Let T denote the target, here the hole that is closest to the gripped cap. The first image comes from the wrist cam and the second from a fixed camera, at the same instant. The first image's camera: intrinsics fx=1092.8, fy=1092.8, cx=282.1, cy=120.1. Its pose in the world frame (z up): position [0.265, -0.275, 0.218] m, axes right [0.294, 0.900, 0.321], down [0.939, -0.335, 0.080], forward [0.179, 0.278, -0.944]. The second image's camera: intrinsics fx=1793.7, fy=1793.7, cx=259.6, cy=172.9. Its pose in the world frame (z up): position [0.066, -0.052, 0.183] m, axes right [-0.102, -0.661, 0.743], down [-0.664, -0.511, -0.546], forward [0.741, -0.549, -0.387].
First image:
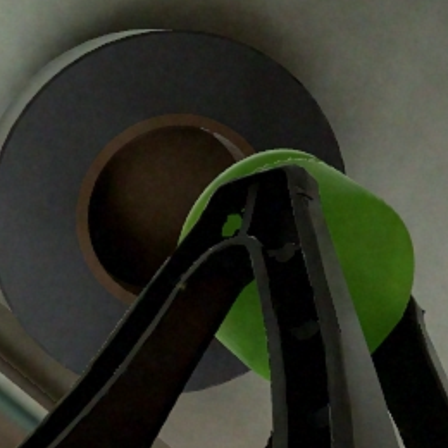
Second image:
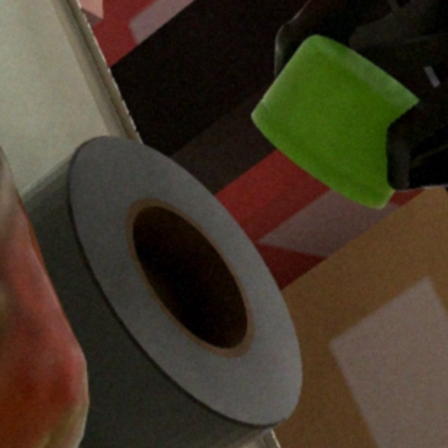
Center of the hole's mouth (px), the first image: [178, 214]
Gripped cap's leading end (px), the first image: [263, 242]
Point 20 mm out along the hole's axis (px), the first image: [206, 234]
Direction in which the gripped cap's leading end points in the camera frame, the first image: [-0.53, -0.31, 0.79]
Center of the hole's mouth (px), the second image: [191, 276]
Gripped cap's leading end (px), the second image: [316, 161]
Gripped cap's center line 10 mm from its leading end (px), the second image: [348, 117]
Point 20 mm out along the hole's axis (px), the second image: [268, 220]
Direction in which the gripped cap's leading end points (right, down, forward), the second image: [-0.56, 0.79, 0.22]
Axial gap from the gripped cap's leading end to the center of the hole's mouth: 36.0 mm
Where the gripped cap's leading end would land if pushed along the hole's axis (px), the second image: [174, 264]
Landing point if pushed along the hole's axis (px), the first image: [202, 205]
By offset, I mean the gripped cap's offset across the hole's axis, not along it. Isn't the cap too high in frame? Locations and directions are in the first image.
Yes
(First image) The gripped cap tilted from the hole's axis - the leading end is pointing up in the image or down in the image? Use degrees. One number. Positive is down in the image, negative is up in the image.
-14
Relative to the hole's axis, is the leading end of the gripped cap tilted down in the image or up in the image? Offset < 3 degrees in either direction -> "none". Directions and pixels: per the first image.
Up
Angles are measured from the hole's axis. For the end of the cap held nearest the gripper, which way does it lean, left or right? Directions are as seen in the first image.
right
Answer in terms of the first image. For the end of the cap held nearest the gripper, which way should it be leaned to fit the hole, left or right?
left
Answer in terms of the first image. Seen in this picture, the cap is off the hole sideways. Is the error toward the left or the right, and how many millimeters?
Toward the right, 4.4 mm
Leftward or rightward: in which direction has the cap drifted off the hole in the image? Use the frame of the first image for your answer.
Rightward
